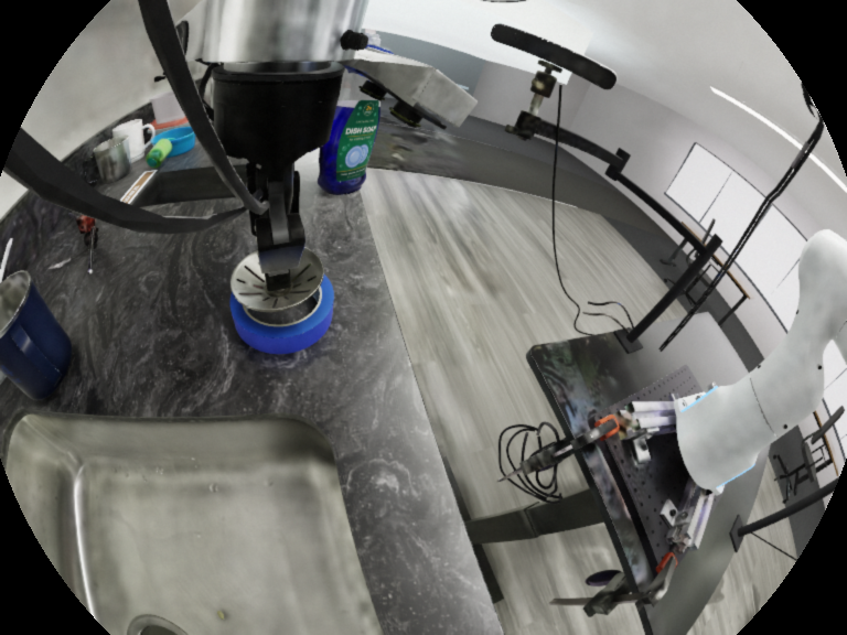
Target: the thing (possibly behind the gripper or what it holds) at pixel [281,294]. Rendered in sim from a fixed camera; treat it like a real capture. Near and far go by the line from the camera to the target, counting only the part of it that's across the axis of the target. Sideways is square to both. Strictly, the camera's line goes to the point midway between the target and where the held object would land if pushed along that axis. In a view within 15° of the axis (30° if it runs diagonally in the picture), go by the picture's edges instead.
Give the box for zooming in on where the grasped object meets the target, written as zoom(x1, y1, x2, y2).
zoom(180, 220, 330, 370)
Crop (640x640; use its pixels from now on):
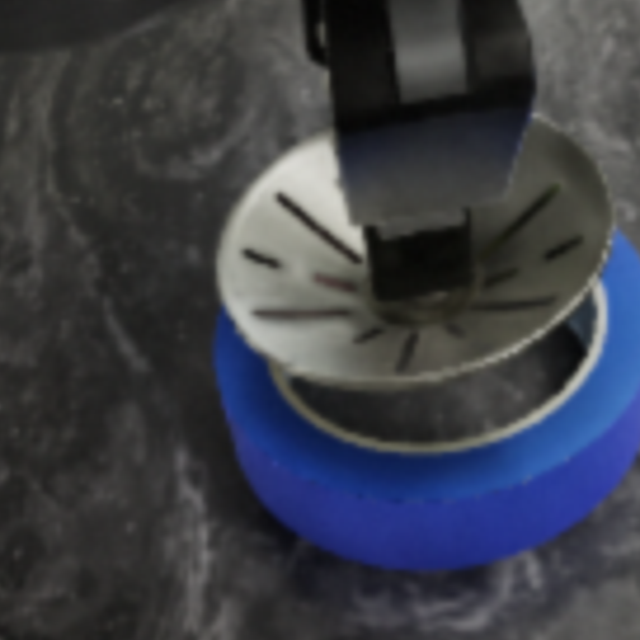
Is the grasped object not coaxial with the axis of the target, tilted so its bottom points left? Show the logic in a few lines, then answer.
Bottom at (423, 286)
10 mm back along its center line: (417, 252)
If it were straight, that would be at (420, 251)
The difference has a component of 3.1 px left
At about 4.66 px/mm, that's 3.1 / 4.66 = 0.7 mm
Its upper end leans asin(0.7 / 10) = 4° that way, so its bottom points right
Answer: no
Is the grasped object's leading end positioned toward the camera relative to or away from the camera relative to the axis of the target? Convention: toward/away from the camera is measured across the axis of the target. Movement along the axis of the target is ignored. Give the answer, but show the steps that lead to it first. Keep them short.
Bottom at (423, 286), target at (434, 314)
Gap along the axis ≈ 17.2 mm
Pushed straight in, it lands at (429, 341)
Its miss has a component of 27.1 px toward the camera
Scale that way ≈ 3.19 px/mm
Offset = 27.1 / 3.19 = 8.5 mm
Answer: toward
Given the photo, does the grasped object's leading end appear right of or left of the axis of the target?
left
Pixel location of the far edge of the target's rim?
(424, 204)
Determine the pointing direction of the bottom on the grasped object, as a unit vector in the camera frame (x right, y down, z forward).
[-0.21, 0.63, 0.75]
